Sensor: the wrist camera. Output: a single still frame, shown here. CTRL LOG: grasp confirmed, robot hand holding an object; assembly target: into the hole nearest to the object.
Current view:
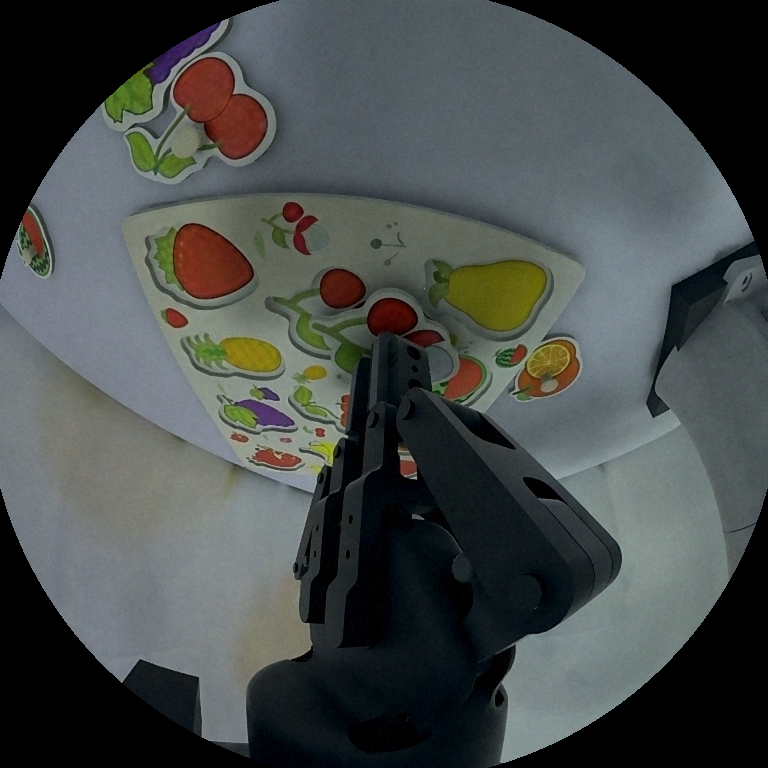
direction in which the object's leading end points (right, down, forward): [-0.01, -0.80, 0.60]
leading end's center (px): (389, 347)
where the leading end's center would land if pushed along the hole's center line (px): (388, 335)
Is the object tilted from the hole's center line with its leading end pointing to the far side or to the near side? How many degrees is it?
1° to the near side
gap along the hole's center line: 8.6 mm
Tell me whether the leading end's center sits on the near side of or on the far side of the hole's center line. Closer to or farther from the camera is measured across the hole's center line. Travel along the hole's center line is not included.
far side
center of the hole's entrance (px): (343, 328)
